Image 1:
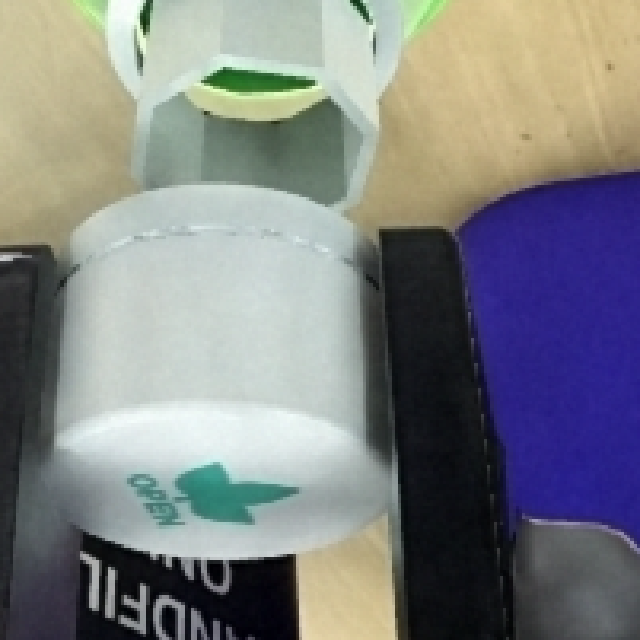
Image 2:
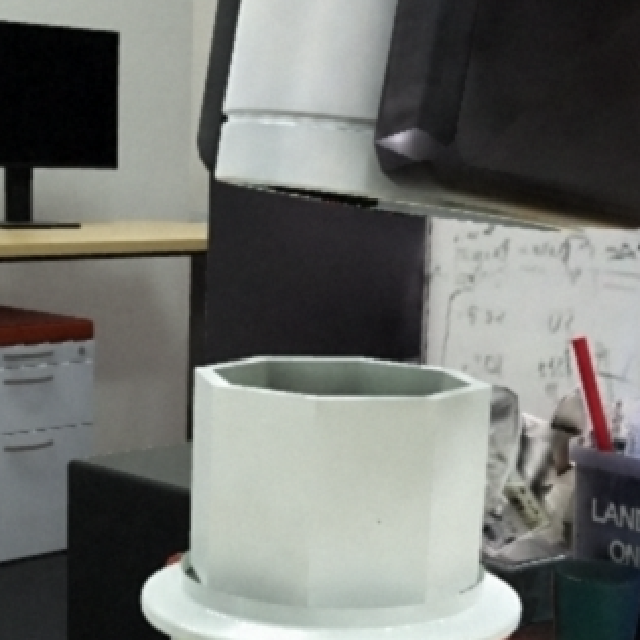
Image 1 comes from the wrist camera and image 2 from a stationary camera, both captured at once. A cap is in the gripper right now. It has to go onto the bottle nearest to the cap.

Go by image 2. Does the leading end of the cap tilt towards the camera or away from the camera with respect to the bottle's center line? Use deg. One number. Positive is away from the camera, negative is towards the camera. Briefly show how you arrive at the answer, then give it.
If it were straight, the cap would be seen about 88° from end-on
It's seen about 92° from end-on
Its rear end leans 92 - 88 = 4° away from the camera, so its leading end points towards the camera
Answer: -4
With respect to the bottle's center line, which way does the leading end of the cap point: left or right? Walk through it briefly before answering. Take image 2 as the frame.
Leading end at (398, 208)
10 mm back along its center line: (419, 81)
If it were straight, that would be at (405, 79)
The difference has a component of 14.7 px right
At about 12.77 px/mm, that's 14.7 / 12.77 = 1.2 mm
Its rear end leans asin(1.2 / 10) = 7° that way, so its leading end points left
Answer: left
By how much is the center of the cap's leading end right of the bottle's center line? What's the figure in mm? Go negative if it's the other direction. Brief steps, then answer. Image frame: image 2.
Leading end at (398, 208), bottle at (340, 376)
Gap along the axis ≈ 13.9 mm
Pushed straight on, it lands at (389, 380)
Its miss has a component of 48.4 px right
Scale that way ≈ 12.16 px/mm
Offset = 48.4 / 12.16 = 4.0 mm
Answer: 4.0
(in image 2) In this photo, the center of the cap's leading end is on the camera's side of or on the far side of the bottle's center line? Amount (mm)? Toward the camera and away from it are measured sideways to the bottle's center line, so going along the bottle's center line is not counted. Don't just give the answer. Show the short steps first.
Image 2: leading end at (398, 208), bottle at (340, 376)
Image 1: leading end at (221, 285), bottle at (251, 154)
Let g be the gap along the axis, d the offset away from image 2's camera, and s the offset to the right in image 2
s ≈ 4.0 mm
In image 2 it looks 13.6 mm out along the axis: 0.99 g + 0.14 d = 13.6
In image 1 it looks -2.4 mm across the axis (right is positive): 0.92 d - 0.39 s = -2.4
Solving: g = 13.9 mm, d = -0.9 mm
Answer: camera's side, 0.9 mm
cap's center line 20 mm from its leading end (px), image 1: (217, 489)
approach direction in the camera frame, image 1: [0.00, -0.64, 0.77]
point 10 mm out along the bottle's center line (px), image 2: (346, 255)
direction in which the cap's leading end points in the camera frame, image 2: [-0.15, 0.97, 0.17]
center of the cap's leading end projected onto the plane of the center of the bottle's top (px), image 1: (226, 178)
